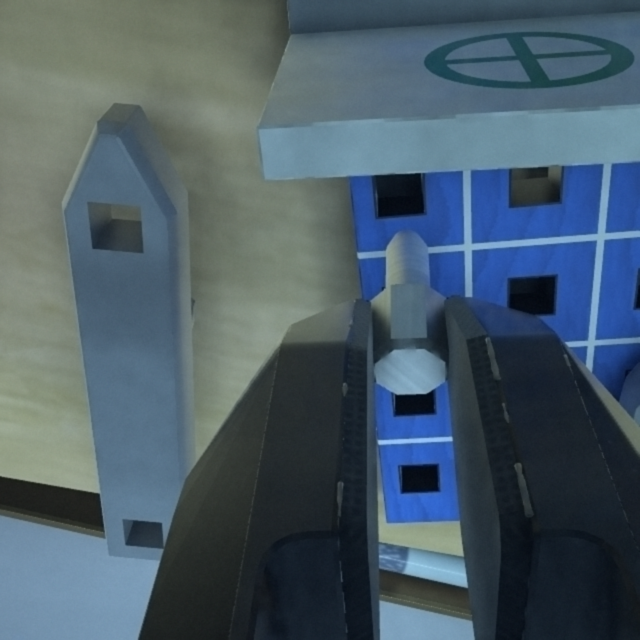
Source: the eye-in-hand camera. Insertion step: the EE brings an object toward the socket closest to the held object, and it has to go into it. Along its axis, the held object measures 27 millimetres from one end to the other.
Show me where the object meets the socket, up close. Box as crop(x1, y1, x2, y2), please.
crop(260, 110, 570, 420)
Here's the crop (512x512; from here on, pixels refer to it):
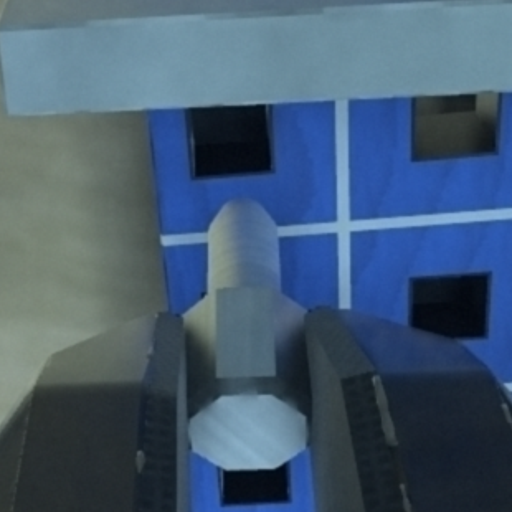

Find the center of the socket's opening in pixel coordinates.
(230, 138)

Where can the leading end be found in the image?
(242, 213)

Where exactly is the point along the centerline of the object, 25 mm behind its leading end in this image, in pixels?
(247, 414)

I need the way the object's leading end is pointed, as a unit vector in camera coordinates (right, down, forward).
[0.06, -0.72, 0.70]

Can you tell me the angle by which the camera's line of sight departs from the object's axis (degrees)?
40°

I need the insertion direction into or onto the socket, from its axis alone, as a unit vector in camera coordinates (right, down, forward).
[0.06, -0.56, 0.83]

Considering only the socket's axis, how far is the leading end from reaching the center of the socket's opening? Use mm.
10.8 mm

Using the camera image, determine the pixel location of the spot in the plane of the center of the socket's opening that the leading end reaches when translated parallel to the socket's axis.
(238, 163)

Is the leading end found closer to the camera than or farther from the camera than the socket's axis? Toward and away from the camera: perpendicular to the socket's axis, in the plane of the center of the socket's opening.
Farther

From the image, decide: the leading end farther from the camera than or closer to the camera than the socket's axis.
Farther

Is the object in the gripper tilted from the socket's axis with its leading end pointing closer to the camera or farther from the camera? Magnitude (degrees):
Closer, 12°

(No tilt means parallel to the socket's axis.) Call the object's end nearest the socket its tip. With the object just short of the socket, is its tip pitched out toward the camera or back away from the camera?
Out toward the camera

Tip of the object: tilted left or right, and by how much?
Right by 2°

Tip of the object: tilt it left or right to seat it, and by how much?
Left by 2°

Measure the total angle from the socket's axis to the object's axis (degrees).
12°
